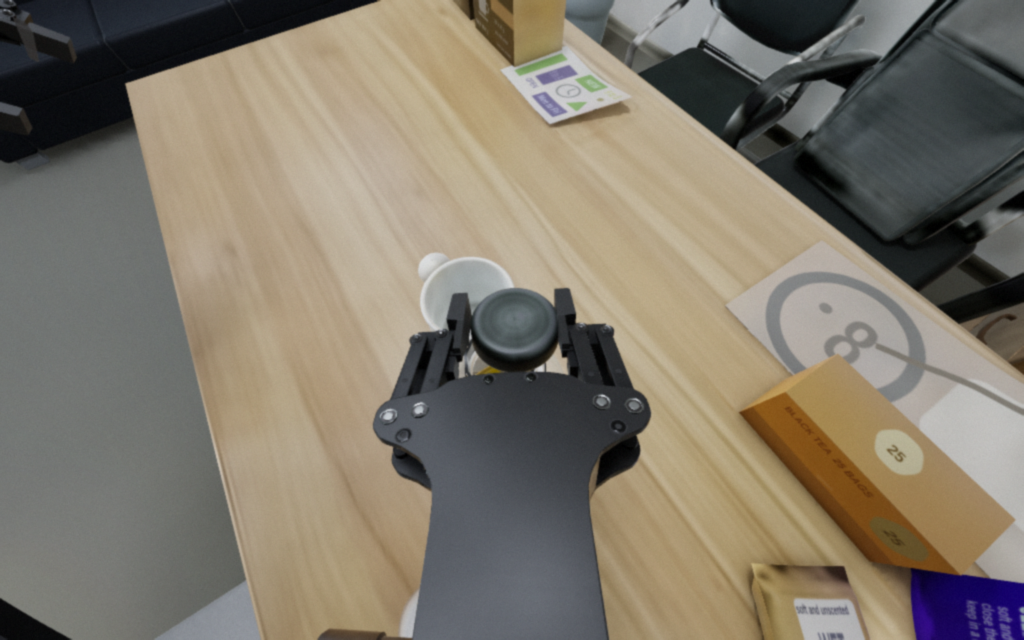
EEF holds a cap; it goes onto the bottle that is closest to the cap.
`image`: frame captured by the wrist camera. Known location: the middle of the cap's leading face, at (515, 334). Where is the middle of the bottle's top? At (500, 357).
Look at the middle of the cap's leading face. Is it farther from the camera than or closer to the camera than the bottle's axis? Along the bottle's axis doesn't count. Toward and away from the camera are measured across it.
Farther
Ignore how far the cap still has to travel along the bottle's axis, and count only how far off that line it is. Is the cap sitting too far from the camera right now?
Yes
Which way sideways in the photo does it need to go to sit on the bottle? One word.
left
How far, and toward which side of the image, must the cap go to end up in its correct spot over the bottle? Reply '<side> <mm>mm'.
left 7.9mm
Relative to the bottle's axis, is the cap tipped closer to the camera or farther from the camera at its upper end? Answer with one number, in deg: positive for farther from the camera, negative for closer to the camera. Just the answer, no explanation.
10
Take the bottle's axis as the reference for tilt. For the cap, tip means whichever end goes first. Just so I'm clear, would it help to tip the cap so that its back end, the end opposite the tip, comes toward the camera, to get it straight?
Yes
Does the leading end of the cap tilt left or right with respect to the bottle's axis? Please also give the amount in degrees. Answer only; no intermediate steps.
Left, 1 deg
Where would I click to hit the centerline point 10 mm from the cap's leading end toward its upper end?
(514, 322)
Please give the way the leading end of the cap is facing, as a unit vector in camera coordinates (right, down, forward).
[0.02, 0.59, 0.81]
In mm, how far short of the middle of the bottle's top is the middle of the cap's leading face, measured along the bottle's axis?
6.0 mm
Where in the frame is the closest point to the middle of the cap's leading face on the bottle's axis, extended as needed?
(500, 353)
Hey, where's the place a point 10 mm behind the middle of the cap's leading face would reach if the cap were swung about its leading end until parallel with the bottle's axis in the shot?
(514, 325)
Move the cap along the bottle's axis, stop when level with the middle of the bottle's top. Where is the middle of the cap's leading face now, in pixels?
(515, 339)
